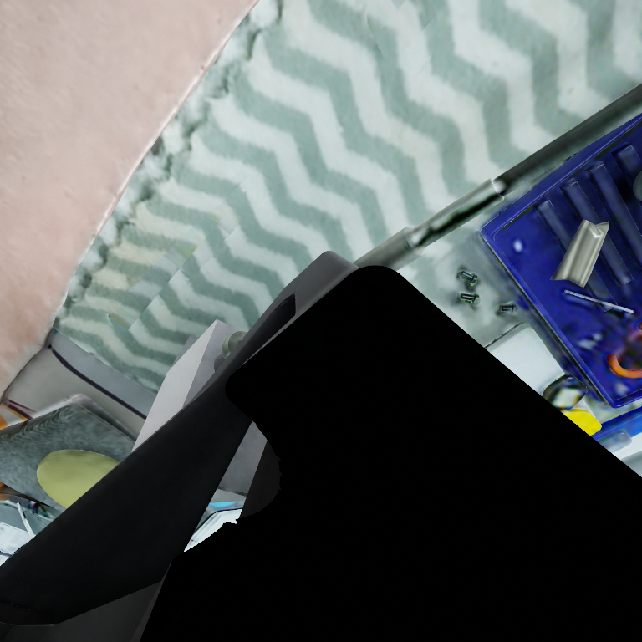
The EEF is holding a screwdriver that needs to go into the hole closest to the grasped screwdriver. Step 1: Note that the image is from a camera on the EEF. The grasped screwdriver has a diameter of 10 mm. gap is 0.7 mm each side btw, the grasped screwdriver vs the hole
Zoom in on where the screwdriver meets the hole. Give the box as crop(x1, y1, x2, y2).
crop(180, 300, 280, 400)
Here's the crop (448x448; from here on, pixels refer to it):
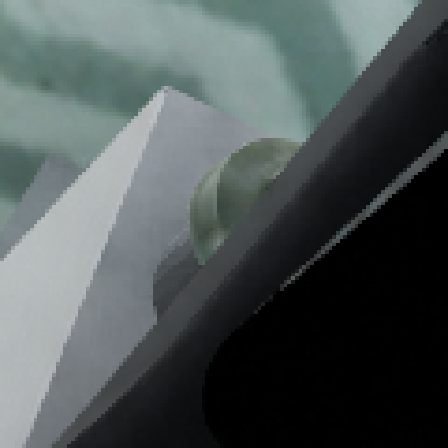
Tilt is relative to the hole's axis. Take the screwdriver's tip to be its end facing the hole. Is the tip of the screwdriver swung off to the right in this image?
No.
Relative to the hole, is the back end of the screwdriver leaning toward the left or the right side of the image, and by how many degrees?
Toward the right side, 6 degrees
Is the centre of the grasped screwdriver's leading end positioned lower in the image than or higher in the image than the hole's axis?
higher
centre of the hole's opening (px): x=237, y=299
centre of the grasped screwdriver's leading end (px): x=256, y=235
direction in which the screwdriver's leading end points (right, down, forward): [-0.66, 0.38, 0.65]
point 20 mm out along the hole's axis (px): x=380, y=193
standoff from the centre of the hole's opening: 7 mm
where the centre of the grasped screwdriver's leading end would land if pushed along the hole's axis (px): x=212, y=270
